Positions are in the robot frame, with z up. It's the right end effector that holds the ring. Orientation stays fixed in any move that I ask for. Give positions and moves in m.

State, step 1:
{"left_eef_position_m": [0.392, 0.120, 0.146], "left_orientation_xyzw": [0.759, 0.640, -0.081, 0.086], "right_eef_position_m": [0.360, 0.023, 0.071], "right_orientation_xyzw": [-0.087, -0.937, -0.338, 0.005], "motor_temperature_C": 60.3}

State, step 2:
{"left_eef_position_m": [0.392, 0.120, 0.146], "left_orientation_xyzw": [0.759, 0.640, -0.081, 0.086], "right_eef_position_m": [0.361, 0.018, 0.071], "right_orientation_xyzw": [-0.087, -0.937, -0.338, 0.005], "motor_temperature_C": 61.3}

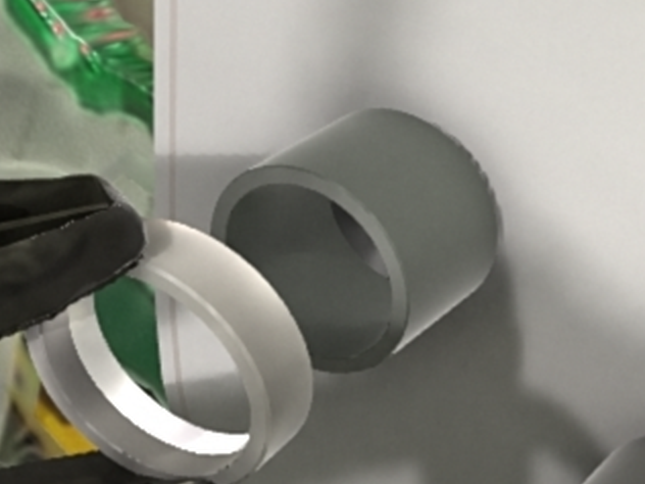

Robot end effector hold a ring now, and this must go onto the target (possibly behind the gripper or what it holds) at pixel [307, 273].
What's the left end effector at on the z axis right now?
0.146
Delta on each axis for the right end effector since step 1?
[0.001, -0.005, 0.000]
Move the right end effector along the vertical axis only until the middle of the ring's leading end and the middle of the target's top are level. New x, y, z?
[0.361, 0.018, 0.039]
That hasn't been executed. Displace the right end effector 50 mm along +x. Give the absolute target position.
[0.411, 0.018, 0.071]
